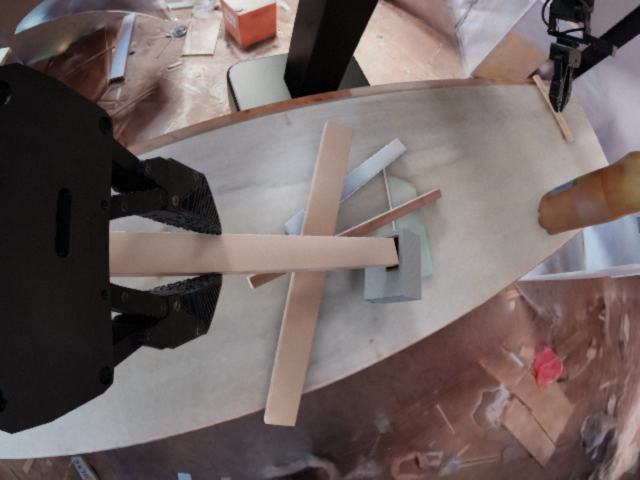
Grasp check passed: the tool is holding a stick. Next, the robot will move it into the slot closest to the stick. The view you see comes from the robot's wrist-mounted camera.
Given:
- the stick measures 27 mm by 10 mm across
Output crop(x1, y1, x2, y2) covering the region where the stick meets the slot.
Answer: crop(320, 160, 450, 290)
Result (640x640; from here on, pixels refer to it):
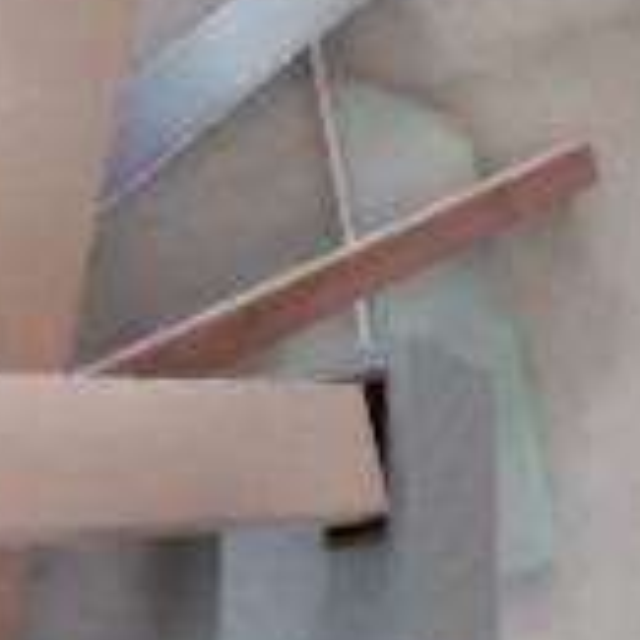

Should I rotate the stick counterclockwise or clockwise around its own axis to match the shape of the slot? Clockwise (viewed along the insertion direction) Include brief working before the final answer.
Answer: Across its leading end, its midline runs from [343, 390] to [372, 518]
Matched to the slot, that would run from [348, 389] to [367, 519]
So it's rolled about 5° counterclockwise
Answer: clockwise

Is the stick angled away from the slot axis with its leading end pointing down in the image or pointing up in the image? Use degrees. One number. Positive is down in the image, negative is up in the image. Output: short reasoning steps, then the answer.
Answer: Leading end at [358, 454]
50 mm back along its center line: [176, 457]
If it were straight, that would be at [186, 392]
The difference has a component of 64.9 px down in the image
At about 5.54 px/mm, that's 64.9 / 5.54 = 11.7 mm
Its tail end leans asin(11.7 / 50) = 14° that way, so its leading end points up in the image
Answer: -14

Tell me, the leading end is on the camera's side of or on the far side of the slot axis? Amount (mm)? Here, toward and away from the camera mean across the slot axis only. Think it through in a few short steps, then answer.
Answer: Leading end at [358, 454], slot at [355, 459]
Gap along the axis ≈ 3.5 mm
Pushed straight in, it lands at [368, 457]
Its miss has a component of 11.2 px towards the camera
Scale that way ≈ 3.65 px/mm
Offset = 11.2 / 3.65 = 3.1 mm
Answer: 3.1 mm to the camera's side

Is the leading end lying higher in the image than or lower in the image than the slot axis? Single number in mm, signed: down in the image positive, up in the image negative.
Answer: -1.2

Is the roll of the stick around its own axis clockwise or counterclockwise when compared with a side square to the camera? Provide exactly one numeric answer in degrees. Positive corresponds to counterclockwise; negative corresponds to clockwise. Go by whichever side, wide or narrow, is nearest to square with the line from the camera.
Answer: 15
